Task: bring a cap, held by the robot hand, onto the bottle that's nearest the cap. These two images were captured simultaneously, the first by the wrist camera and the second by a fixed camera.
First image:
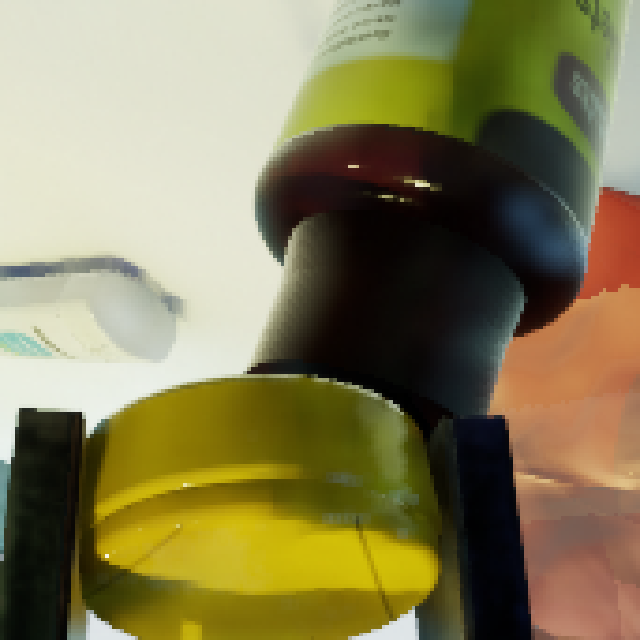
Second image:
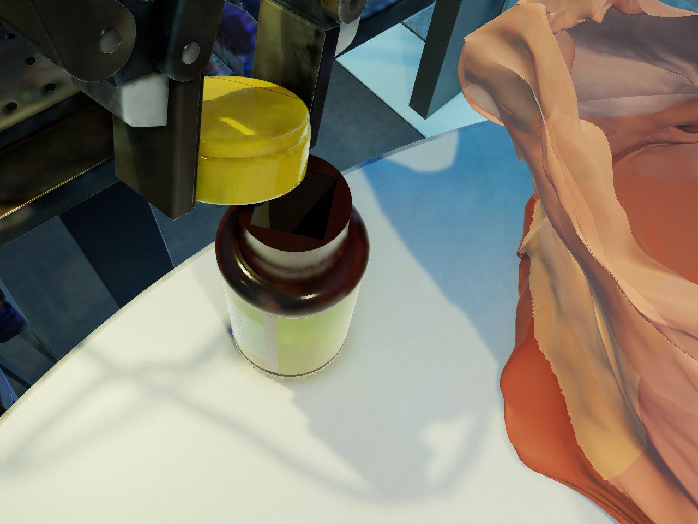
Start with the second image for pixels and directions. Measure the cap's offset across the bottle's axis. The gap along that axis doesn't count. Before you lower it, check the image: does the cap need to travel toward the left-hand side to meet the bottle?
No
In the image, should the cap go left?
No
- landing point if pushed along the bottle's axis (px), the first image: [296, 357]
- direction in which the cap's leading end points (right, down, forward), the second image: [-0.10, 0.79, 0.61]
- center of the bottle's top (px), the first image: [359, 417]
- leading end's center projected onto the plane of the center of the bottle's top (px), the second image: [234, 193]
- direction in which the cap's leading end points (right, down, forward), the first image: [-0.03, -0.62, 0.79]
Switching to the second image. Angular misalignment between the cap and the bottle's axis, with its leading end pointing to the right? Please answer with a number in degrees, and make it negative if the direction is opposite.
-4
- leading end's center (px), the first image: [252, 471]
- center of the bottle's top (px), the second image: [295, 200]
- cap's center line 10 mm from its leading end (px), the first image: [256, 548]
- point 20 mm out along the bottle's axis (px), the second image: [296, 160]
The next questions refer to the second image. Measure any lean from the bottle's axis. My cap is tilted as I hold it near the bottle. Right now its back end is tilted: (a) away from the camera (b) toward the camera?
a
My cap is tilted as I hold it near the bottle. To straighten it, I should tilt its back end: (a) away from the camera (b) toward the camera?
b
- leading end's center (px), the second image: [230, 163]
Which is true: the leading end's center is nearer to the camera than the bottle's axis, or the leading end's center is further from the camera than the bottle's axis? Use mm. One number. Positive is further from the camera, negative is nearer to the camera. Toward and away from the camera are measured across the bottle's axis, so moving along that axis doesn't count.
3.1
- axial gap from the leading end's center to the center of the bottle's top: 15.3 mm
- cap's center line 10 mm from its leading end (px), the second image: [230, 128]
